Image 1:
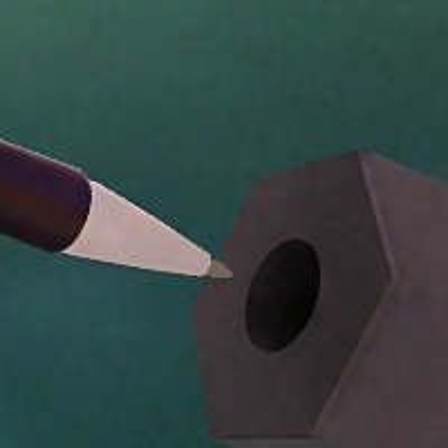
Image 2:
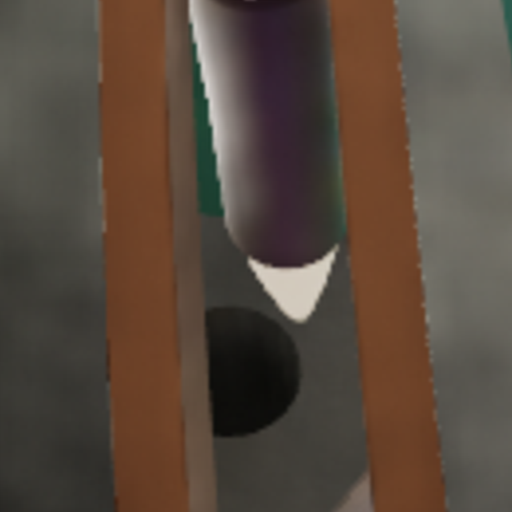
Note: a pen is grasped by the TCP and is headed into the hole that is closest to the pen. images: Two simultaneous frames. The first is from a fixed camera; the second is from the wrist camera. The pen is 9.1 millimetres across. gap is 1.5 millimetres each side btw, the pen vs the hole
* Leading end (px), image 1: (230, 274)
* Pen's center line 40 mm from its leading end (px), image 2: (272, 90)
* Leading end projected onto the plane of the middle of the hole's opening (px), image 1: (245, 280)
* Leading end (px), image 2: (300, 320)
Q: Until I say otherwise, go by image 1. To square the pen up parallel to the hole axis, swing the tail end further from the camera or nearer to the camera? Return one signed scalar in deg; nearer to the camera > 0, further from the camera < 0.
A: -1
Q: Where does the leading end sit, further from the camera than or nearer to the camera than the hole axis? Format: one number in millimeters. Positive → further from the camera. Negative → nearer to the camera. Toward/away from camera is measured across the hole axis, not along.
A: 7.2
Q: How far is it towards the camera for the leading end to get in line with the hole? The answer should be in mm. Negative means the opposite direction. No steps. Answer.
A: 7.2
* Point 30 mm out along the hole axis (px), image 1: (26, 198)
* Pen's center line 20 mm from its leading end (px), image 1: (70, 213)
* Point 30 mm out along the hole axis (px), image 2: (199, 217)
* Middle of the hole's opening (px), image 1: (281, 295)
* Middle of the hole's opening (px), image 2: (229, 370)
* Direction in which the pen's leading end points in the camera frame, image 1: [0.89, 0.35, 0.29]
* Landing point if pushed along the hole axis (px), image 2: (300, 329)
